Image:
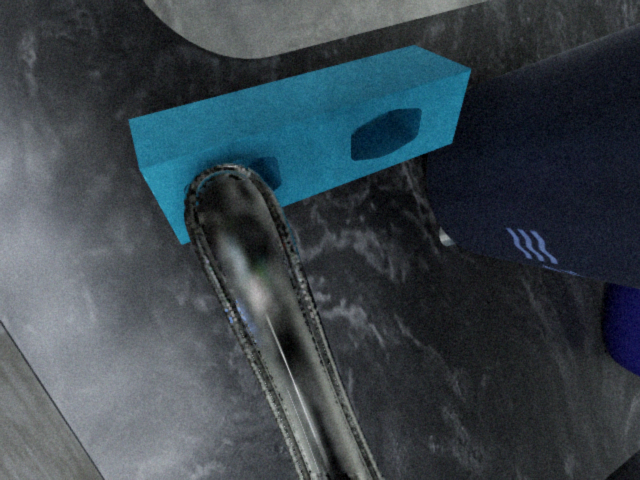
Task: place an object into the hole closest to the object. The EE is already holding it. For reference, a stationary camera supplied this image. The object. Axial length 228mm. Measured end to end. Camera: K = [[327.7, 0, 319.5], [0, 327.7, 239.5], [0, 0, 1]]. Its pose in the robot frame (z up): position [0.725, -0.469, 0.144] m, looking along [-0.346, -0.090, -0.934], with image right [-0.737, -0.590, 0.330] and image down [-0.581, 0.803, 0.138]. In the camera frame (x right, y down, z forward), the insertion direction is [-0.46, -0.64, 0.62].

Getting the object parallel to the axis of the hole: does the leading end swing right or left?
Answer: left
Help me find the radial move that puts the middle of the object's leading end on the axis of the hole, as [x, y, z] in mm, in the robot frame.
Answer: [-7.1, 0.0, -4.2]
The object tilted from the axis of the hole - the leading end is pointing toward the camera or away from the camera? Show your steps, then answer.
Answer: If it were straight, the object would be seen about 33° from end-on
It's seen about 37° from end-on
Its back end leans 37 - 33 = 4° away from the camera, so its leading end points toward the camera
Answer: toward
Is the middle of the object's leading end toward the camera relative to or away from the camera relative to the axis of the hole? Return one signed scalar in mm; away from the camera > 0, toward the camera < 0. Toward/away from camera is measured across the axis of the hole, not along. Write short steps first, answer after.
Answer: Leading end at (217, 174), hole at (235, 186)
Gap along the axis ≈ 2.7 mm
Pushed straight in, it lands at (214, 168)
Its miss has a component of 25.3 px toward the camera
Scale that way ≈ 3.23 px/mm
Offset = 25.3 / 3.23 = 7.8 mm
Answer: -7.8
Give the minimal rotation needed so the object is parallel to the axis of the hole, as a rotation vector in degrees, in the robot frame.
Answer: [4, 3, 1]
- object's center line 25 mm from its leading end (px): (245, 244)
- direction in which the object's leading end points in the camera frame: [-0.42, -0.70, 0.58]
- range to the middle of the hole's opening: 9.5 cm
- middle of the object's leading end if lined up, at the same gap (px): (238, 191)
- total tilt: 5°
